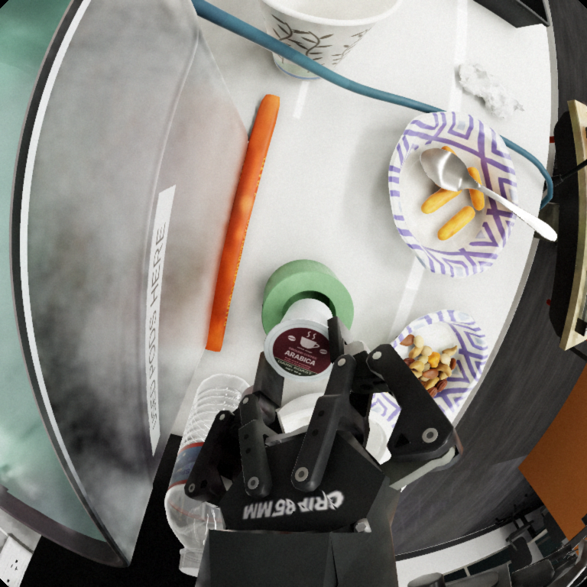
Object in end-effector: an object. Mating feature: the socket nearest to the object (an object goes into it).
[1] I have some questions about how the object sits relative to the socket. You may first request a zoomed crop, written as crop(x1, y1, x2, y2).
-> crop(250, 250, 360, 360)
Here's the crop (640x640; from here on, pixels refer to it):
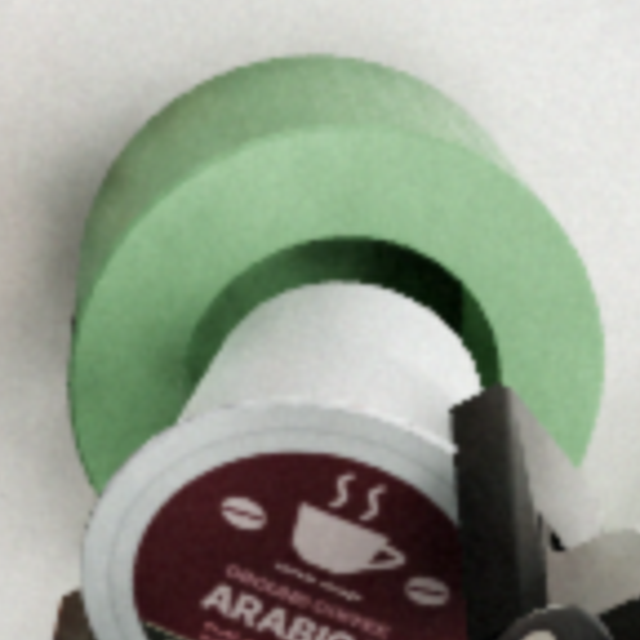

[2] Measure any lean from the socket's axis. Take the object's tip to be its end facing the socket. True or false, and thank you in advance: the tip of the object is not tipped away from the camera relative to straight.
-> True

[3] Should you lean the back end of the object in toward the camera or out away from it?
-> toward

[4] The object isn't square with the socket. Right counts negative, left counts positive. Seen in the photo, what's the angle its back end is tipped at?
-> 13°

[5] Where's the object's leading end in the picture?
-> x=346, y=402

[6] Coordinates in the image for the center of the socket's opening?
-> x=341, y=390

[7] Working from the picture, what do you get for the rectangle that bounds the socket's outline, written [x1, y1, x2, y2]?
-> [179, 236, 501, 532]

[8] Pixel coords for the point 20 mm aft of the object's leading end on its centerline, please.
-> x=331, y=483

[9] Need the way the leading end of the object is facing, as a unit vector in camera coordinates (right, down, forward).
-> [0.14, -0.41, 0.90]

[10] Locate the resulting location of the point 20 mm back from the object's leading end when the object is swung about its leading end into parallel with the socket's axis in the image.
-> x=365, y=469

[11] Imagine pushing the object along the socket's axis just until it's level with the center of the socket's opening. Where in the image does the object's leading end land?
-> x=342, y=390

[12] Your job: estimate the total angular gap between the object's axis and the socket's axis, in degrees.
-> 13

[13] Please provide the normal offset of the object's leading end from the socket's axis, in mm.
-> 0.1
